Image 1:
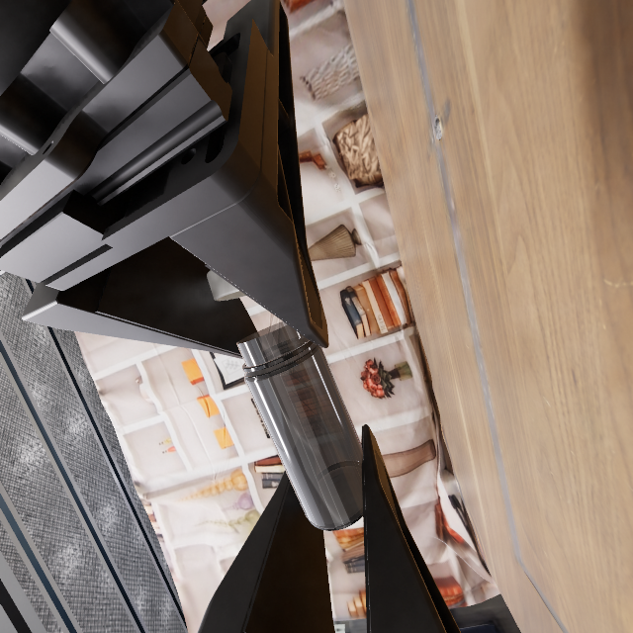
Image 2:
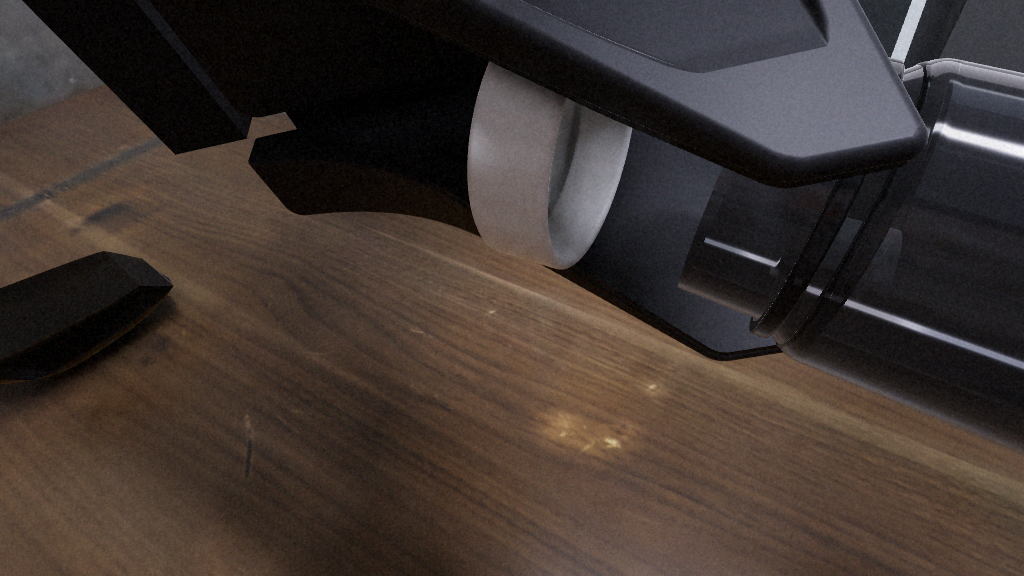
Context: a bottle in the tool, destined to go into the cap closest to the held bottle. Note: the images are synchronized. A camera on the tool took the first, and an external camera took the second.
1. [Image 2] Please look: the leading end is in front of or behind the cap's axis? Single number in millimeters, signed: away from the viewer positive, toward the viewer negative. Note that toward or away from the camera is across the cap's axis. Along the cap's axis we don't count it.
-0.6

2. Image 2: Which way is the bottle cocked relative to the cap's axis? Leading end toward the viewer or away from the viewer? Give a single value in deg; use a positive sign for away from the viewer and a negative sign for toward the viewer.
-1

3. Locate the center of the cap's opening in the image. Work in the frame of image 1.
[257, 289]

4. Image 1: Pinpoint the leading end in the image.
[269, 329]

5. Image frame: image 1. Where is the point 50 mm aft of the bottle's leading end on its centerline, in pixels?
[312, 428]

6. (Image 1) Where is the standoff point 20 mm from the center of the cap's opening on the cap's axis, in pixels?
[270, 334]

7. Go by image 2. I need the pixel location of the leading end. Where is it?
[725, 179]

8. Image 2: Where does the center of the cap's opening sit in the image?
[597, 150]

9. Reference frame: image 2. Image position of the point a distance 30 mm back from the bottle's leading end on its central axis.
[999, 265]

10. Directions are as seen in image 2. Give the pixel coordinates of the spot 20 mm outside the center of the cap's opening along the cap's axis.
[744, 180]

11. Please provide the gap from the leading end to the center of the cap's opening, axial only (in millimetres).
17.8 mm

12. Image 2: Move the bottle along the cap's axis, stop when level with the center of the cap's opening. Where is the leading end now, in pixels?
[595, 152]

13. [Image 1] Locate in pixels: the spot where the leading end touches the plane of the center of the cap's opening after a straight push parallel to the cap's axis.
[257, 289]
